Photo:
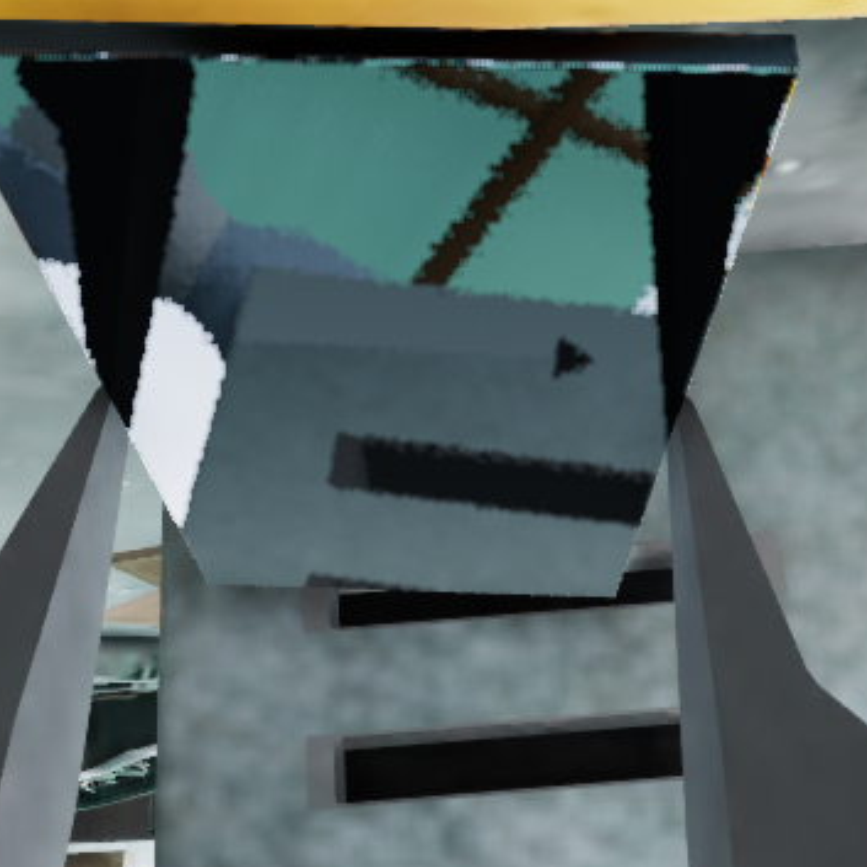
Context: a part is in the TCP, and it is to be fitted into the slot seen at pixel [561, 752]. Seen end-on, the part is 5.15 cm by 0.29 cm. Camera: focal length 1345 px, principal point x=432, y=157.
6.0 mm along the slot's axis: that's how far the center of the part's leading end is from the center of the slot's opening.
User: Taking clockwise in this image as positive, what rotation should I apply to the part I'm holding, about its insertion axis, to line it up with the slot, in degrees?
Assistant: -6°
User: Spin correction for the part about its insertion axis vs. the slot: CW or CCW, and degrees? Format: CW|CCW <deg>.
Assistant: CCW 6
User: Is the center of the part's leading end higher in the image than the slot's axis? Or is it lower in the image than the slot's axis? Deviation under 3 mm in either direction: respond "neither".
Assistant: Higher
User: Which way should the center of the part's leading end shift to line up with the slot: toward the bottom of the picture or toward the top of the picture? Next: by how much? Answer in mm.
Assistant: Down, 19.5 mm
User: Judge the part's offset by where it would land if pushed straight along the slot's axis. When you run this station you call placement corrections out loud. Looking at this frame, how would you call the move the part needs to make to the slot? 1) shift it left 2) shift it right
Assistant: 2
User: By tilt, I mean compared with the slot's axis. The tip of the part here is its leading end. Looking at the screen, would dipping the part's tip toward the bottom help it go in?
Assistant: No
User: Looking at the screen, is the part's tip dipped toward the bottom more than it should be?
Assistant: Yes
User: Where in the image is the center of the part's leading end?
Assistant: x=410, y=579
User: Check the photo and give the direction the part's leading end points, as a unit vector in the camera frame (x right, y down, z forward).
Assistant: [0.01, 0.55, 0.83]
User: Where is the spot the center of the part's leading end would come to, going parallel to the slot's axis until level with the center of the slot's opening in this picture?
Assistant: x=412, y=589
